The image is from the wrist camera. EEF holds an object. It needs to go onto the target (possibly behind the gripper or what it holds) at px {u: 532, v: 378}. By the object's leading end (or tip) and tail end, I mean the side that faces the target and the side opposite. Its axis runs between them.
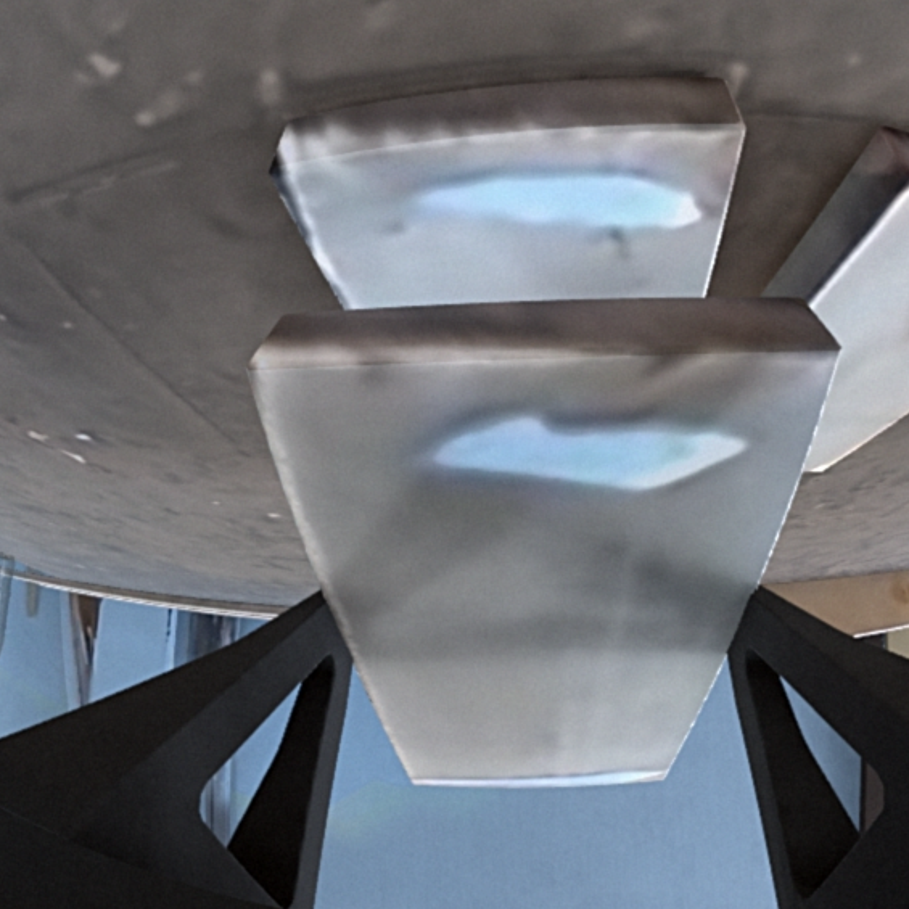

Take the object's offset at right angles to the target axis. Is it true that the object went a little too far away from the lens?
No
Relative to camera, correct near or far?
Far
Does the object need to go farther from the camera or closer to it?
Farther from the camera, by 2.4 mm.
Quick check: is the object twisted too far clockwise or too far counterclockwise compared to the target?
clockwise
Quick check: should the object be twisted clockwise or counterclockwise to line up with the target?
counterclockwise
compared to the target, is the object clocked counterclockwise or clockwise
clockwise
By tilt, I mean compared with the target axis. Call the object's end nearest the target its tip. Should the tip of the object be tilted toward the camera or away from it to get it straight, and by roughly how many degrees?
Toward the camera, 28.8°
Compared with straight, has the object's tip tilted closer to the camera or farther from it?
Farther from the camera.
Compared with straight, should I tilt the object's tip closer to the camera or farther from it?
Closer to the camera.
